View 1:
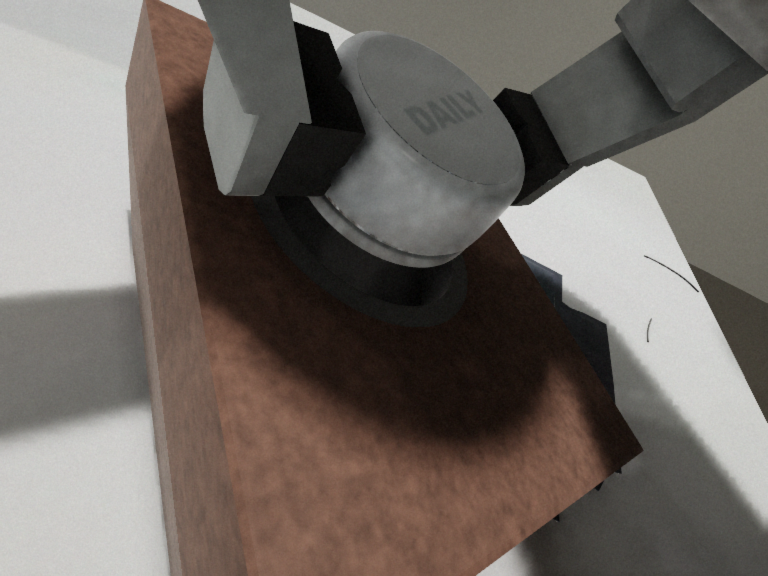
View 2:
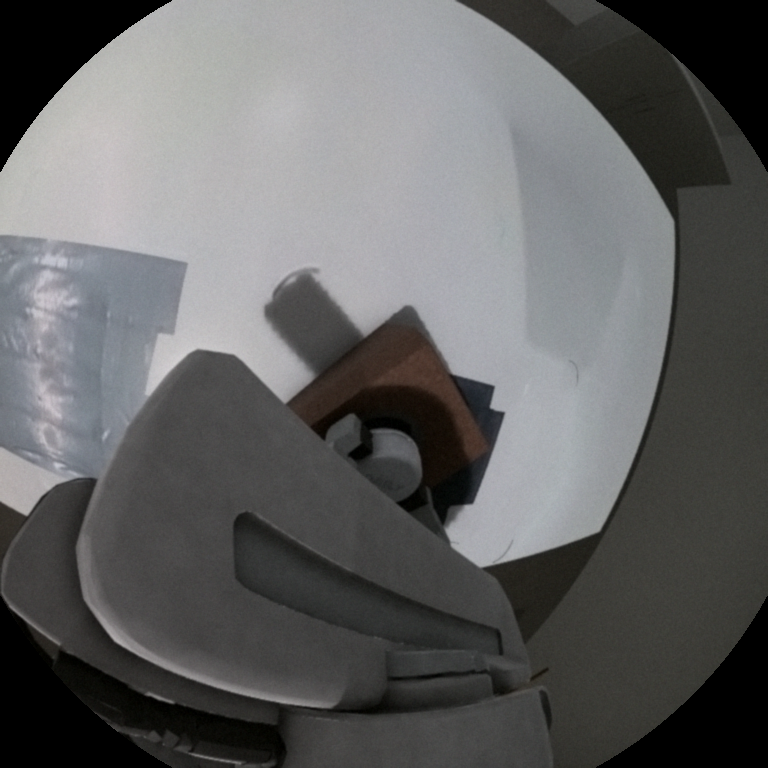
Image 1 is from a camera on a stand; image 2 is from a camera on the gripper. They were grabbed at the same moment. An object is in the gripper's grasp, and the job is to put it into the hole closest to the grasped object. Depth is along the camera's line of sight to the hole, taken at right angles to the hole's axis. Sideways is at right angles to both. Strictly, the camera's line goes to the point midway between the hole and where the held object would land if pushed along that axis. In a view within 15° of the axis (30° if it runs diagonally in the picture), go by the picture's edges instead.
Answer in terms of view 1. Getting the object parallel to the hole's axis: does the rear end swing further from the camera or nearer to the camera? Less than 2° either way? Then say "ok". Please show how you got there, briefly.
If it were straight, the object would be seen about 64° from end-on
It's seen about 54° from end-on
Its rear end leans 64 - 54 = 10° nearer to the camera, so its leading end points further from the camera
So: Further
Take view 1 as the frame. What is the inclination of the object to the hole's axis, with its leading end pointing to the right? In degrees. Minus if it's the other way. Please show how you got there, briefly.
Leading end at (388, 181)
10 mm back along its center line: (416, 145)
If it were straight, that would be at (419, 143)
The difference has a component of 1.3 px to the left
At about 5.54 px/mm, that's 1.3 / 5.54 = 0.2 mm
Its rear end leans asin(0.2 / 10) = 1° that way, so its leading end points to the right
So: 1
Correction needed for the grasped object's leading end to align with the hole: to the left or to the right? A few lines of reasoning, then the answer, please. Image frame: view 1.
Leading end at (388, 181), hole at (372, 216)
Gap along the axis ≈ 9.3 mm
Pushed straight in, it lands at (363, 212)
Its miss has a component of 9.1 px to the left
Scale that way ≈ 4.7 px/mm
Offset = 9.1 / 4.7 = 1.9 mm
So: Right
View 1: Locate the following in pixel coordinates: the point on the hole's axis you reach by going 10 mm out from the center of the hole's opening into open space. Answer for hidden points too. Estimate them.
(399, 183)
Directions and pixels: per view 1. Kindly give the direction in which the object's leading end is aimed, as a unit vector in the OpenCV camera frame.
[-0.49, 0.47, 0.74]
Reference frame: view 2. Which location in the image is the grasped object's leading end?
(381, 457)
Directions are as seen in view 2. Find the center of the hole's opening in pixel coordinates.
(379, 449)
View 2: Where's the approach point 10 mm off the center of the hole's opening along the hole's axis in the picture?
(383, 461)
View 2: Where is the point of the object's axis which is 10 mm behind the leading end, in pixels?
(383, 470)
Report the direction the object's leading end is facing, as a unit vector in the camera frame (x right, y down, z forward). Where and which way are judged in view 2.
[-0.08, -0.45, 0.89]
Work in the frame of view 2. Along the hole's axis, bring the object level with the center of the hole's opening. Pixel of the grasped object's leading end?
(377, 446)
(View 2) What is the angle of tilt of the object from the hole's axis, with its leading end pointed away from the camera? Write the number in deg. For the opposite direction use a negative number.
6
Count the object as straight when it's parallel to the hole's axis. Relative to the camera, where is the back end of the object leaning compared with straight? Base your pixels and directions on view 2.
Toward the camera
